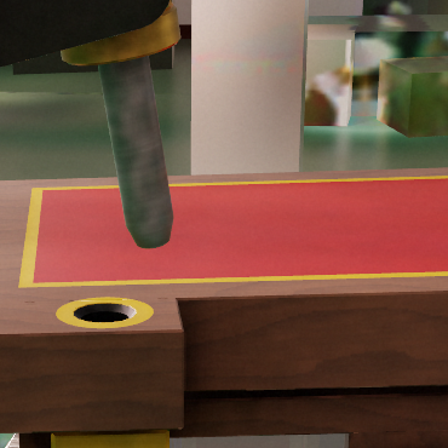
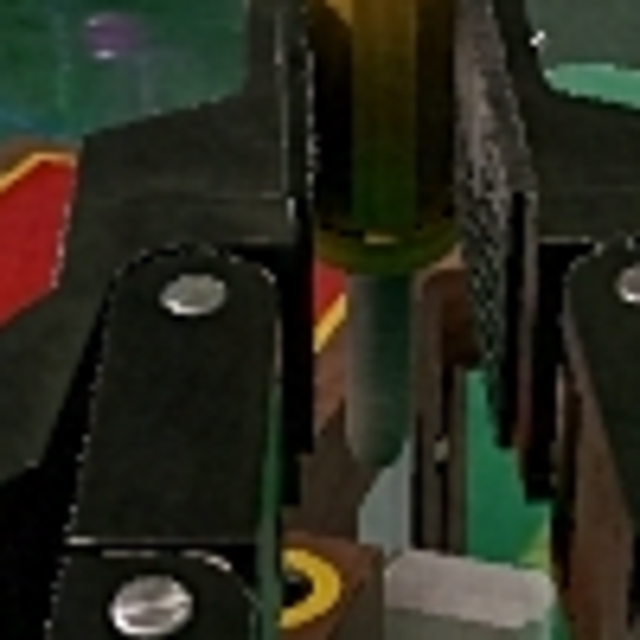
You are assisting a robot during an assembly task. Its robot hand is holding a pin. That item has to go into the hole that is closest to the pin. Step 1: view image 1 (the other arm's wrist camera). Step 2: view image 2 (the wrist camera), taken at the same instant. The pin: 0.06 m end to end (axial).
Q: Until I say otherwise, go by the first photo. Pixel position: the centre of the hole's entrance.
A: (104, 312)
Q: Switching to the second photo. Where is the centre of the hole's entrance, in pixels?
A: (269, 586)
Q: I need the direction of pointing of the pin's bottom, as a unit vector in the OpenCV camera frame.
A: [0.00, 0.89, 0.45]
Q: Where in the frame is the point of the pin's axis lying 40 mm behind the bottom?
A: (381, 68)
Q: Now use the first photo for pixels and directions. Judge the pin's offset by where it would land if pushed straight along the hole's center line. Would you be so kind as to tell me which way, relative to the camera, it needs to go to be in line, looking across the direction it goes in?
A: Away from the camera
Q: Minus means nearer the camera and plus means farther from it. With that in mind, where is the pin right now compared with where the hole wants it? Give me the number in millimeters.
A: -8.3 mm
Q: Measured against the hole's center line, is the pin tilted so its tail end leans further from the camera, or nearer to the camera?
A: nearer
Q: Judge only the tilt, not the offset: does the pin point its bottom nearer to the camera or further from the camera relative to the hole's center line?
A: further
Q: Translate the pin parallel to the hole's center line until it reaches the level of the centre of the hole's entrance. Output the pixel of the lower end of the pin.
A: (154, 332)
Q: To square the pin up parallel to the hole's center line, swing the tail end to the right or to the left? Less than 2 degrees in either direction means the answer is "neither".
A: right
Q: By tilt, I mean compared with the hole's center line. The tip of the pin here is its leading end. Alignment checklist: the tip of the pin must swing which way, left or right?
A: left
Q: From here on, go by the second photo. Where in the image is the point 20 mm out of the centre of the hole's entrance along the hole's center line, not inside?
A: (266, 390)
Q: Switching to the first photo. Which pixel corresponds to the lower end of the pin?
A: (153, 243)
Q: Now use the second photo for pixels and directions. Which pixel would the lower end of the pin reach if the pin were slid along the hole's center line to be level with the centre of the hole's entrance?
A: (377, 567)
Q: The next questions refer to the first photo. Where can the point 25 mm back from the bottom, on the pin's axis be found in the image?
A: (120, 41)
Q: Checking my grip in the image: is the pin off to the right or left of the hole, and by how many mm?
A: Right, 6.4 mm
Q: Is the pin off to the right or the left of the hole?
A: It's off to the right.
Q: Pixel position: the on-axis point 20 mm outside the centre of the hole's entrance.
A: (101, 163)
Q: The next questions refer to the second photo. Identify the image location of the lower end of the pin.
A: (377, 456)
